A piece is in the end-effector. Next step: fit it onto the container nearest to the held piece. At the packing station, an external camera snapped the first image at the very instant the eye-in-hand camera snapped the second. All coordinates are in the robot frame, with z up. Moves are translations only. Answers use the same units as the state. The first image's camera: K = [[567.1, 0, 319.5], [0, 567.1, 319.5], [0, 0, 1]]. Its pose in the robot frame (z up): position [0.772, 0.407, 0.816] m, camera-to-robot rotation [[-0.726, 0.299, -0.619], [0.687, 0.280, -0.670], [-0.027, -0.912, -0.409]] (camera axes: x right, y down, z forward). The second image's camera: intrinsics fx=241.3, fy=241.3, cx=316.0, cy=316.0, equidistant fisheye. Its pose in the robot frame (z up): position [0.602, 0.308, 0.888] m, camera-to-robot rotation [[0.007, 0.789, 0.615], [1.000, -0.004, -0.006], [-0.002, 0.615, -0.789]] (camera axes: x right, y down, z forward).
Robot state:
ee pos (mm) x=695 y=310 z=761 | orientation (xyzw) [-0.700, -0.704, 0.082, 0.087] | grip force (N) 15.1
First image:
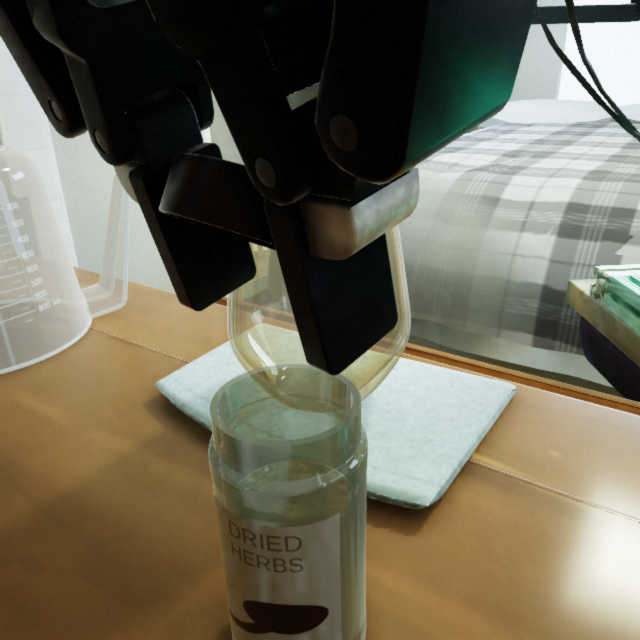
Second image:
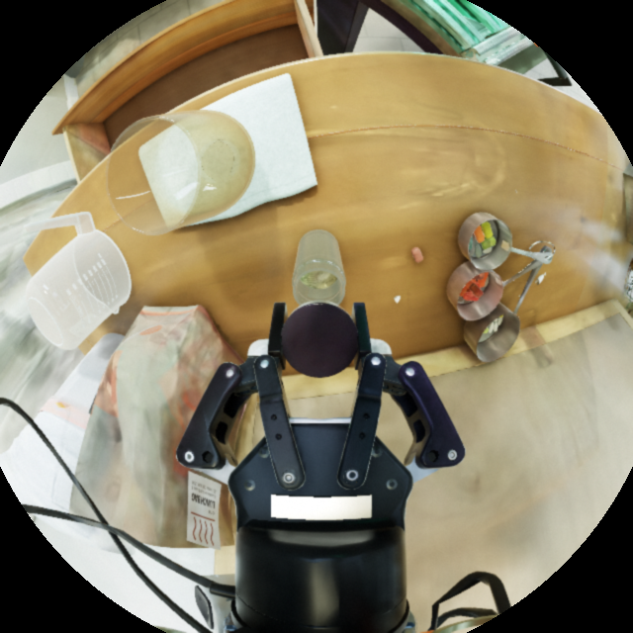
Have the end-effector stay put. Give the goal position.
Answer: x=695 y=310 z=761
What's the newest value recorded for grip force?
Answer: 15.1 N
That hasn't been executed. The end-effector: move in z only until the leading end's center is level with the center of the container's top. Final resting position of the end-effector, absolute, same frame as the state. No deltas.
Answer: x=695 y=310 z=718
